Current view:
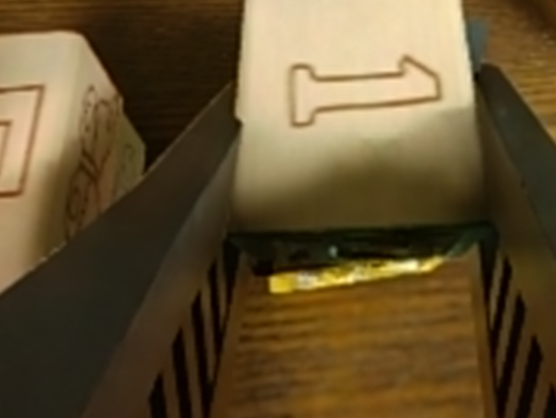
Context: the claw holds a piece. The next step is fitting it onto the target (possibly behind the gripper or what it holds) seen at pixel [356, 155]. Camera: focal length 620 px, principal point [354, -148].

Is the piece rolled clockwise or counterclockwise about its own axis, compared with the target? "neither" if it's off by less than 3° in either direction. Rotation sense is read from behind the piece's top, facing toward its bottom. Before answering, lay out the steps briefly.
Across its bottom, its midline runs from [265, 154] to [449, 147]
Matched to the target, that would run from [265, 164] to [447, 137]
So it's rolled about 6° clockwise
Final answer: Clockwise
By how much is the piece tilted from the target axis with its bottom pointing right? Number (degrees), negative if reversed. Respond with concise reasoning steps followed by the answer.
Bottom at [357, 150]
20 mm back along its center line: [356, 113]
If it were straight, that would be at [371, 112]
The difference has a component of 14.8 px left
At about 7.39 px/mm, that's 14.8 / 7.39 = 2.0 mm
Its top leans asin(2.0 / 20) = 6° that way, so its bottom points right
Final answer: 6
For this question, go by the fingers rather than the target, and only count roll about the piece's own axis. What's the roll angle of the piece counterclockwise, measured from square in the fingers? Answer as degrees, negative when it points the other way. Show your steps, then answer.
Across its bottom, its midline runs from [265, 154] to [449, 147]
Square in the fingers, that would run from [266, 151] to [449, 150]
So it's rolled about 2° counterclockwise
Final answer: 2
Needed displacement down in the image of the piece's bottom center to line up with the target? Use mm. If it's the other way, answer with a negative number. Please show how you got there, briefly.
Bottom at [357, 150], target at [356, 155]
Gap along the axis ≈ 3.3 mm
Pushed straight on, it lands at [355, 156]
Its miss has a component of 1.2 px down in the image
Scale that way ≈ 6.61 px/mm
Offset = 1.2 / 6.61 = 0.2 mm
Final answer: -0.2
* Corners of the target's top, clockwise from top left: [261, 73], [426, 56], [466, 249], [269, 278]
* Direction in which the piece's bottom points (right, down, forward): [0.01, 0.63, 0.78]
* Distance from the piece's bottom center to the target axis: 0.2 mm
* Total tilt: 6°
